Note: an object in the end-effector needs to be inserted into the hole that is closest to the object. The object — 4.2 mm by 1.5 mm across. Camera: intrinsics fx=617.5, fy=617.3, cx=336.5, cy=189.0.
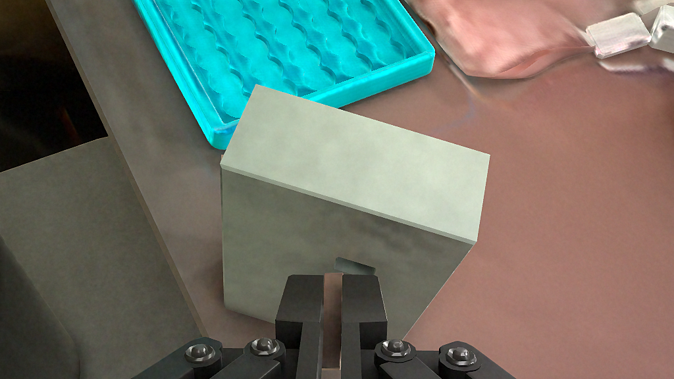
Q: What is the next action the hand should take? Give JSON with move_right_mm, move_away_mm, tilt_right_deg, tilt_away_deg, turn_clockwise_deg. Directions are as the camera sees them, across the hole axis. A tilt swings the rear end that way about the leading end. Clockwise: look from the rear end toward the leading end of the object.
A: {"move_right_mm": 4.0, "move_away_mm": -0.3, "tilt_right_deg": -12, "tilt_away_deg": 3, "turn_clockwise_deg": 13}

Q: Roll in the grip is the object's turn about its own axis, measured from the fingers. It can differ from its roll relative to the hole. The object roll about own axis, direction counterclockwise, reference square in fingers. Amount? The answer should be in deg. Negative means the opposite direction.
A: 5

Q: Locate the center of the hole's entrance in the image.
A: (354, 268)

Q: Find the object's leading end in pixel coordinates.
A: (334, 274)

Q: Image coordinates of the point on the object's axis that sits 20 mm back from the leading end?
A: (330, 361)

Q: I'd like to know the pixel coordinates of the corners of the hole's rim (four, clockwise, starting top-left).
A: (336, 256), (377, 268), (371, 280), (332, 268)

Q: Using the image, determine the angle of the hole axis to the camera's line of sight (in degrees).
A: 64°

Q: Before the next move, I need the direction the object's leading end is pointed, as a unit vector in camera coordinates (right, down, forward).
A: [0.04, -0.81, 0.58]

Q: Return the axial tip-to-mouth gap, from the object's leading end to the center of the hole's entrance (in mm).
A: 2.5 mm

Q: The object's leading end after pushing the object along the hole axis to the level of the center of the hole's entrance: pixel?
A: (337, 264)

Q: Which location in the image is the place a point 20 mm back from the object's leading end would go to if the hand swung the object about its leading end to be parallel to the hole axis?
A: (309, 359)
